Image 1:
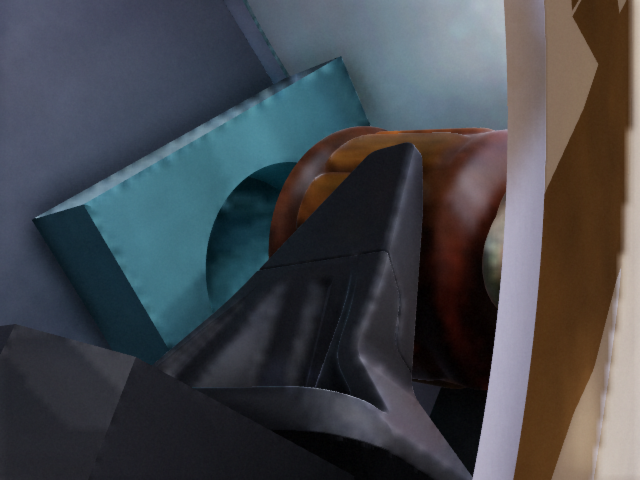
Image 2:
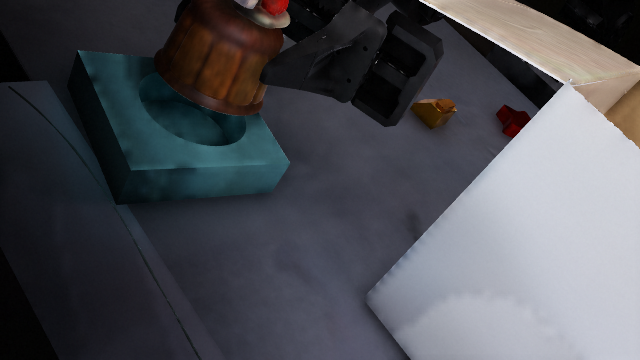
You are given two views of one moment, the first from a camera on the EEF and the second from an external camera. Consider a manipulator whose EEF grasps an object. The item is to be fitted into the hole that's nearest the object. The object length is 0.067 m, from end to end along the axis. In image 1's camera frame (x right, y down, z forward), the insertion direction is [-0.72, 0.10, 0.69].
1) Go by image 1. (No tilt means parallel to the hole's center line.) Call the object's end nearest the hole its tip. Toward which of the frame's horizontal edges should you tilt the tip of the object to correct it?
Toward the bottom edge

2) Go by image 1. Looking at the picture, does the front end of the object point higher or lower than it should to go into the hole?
higher

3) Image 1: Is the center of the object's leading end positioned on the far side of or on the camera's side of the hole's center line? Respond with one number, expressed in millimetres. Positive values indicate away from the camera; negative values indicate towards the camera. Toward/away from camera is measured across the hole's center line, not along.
-0.5

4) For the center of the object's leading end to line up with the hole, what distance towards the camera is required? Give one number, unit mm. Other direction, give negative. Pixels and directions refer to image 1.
-0.5

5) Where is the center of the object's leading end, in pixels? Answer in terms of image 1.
x=359, y=250

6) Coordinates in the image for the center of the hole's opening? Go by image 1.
x=303, y=275

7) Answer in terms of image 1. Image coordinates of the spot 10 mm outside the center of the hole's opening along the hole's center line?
x=328, y=273

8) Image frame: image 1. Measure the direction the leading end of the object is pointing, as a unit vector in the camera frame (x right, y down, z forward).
[-0.71, -0.04, 0.70]

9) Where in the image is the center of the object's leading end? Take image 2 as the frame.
x=208, y=83

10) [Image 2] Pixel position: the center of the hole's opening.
x=194, y=107

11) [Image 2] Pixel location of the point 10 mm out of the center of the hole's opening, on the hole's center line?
x=200, y=94

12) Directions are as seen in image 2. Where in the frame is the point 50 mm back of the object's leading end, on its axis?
x=245, y=4

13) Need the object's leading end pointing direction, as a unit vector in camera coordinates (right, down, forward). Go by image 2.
[-0.47, 0.75, 0.46]

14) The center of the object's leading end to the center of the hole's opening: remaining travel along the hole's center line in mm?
22.1 mm

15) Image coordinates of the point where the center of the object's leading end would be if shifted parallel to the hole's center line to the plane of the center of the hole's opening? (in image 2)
x=194, y=112

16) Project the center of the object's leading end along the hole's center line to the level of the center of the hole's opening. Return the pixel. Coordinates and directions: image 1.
x=299, y=257
